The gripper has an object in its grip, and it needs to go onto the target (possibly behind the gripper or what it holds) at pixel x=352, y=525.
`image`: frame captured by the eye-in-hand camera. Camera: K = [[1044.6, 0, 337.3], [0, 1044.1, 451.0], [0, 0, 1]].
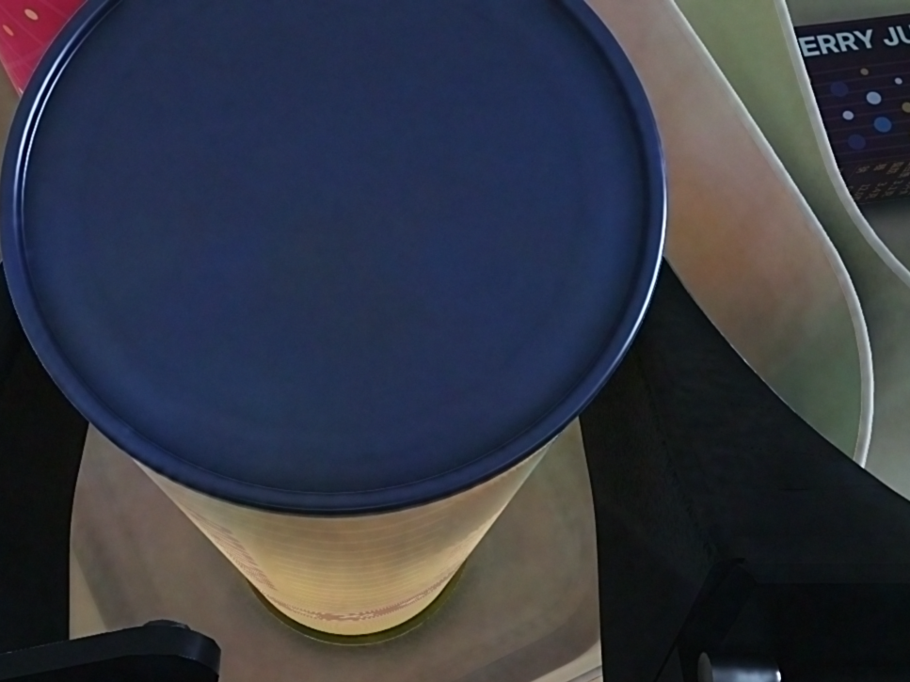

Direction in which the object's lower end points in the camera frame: [0.02, 0.23, 0.97]
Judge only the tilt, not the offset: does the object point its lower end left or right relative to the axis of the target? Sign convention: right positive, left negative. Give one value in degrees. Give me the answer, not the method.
-1
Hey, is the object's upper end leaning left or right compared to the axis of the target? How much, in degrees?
Right, 1°
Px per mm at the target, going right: 3.4
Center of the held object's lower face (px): (350, 519)
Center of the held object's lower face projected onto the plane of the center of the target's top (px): (351, 526)
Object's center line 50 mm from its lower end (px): (348, 485)
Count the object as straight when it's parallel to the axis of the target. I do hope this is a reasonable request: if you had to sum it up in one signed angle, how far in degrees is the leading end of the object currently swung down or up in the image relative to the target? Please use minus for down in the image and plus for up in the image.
+5°
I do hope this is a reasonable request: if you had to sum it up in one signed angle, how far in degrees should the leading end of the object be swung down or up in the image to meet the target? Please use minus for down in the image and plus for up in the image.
-5°
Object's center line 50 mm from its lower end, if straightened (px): (344, 466)
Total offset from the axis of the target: 0.4 mm
